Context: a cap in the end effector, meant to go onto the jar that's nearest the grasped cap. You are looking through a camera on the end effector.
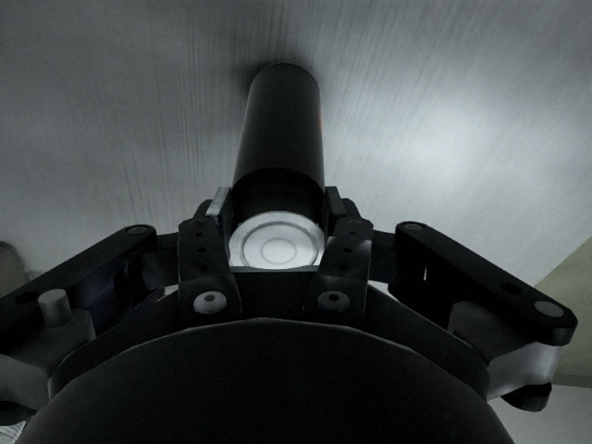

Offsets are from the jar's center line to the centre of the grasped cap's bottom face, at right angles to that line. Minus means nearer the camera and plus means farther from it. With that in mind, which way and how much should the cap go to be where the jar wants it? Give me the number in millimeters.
-10.2 mm

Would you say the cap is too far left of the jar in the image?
No

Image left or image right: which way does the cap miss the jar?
Image right

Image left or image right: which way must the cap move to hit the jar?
Image left

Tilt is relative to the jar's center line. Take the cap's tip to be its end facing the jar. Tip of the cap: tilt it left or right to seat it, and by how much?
Right by 3°

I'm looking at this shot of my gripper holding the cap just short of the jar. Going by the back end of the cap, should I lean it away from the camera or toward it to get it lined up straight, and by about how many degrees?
Away from the camera, 8°

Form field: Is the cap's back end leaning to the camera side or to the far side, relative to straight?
The back end leans 8° to the camera side.
